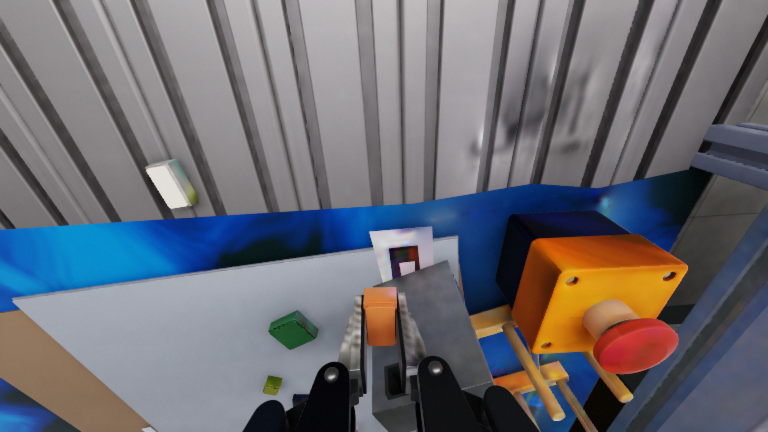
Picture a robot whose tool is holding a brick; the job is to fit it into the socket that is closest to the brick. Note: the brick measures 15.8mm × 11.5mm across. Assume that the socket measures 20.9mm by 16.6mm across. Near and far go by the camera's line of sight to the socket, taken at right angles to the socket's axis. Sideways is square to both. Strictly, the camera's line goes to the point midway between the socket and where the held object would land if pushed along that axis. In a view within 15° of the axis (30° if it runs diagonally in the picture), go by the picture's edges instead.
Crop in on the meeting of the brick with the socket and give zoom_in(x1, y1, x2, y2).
zoom_in(300, 250, 470, 420)
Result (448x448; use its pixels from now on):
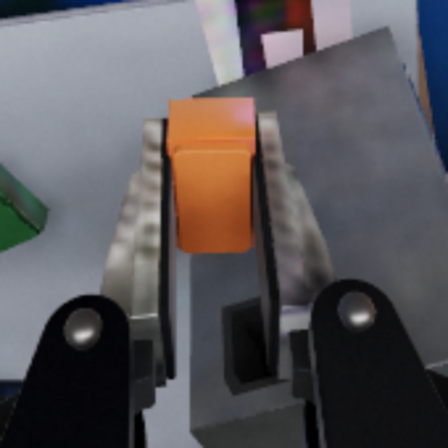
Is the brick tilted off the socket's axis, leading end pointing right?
no
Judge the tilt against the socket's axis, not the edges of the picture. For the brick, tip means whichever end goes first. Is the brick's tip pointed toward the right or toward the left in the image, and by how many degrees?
Toward the left, 19°
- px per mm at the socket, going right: 4.7
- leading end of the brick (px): (215, 230)
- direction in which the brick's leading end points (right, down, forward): [0.02, 0.85, 0.53]
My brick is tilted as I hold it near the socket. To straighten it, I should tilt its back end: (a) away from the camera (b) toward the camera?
a
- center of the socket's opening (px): (274, 335)
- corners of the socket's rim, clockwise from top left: (230, 312), (313, 288), (324, 361), (234, 386)
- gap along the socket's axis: 37 mm
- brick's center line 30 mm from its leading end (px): (211, 128)
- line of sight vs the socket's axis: 35°
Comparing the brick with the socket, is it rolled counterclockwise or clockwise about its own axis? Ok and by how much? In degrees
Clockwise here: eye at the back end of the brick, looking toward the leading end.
clockwise, 1°
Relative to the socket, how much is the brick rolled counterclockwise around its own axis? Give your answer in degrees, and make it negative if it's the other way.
-1
